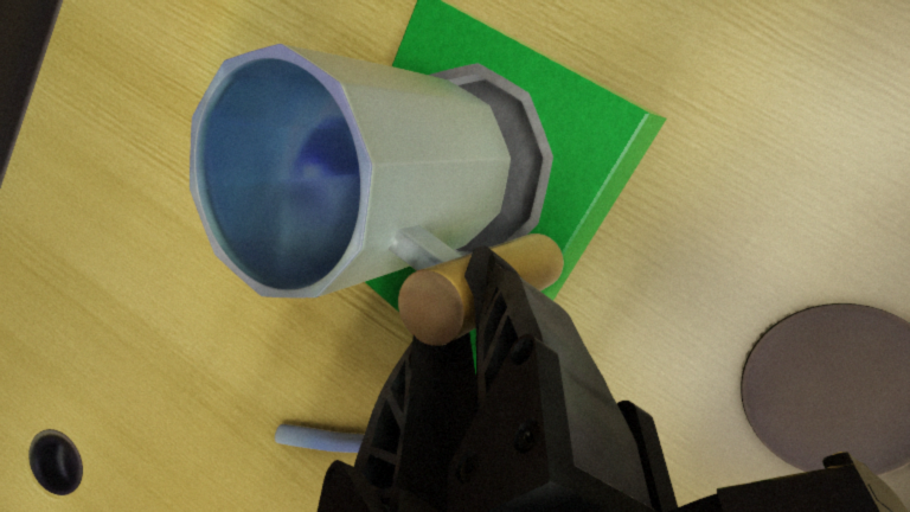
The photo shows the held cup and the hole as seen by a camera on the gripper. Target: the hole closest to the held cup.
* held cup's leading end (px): [434, 167]
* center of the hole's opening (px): [458, 168]
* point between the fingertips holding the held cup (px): [466, 268]
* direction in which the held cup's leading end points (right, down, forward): [0.49, -0.17, 0.86]
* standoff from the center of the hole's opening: 5 mm
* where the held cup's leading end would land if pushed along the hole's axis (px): [439, 167]
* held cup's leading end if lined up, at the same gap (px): [453, 168]
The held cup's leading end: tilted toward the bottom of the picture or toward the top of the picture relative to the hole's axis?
up
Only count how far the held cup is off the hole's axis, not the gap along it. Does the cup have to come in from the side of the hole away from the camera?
Yes
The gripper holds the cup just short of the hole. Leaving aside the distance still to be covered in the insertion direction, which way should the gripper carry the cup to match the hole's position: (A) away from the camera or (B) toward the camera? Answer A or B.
B
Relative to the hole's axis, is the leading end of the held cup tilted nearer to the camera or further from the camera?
further
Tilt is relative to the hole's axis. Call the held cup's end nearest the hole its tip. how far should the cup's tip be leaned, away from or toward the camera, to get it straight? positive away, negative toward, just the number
-3.7°
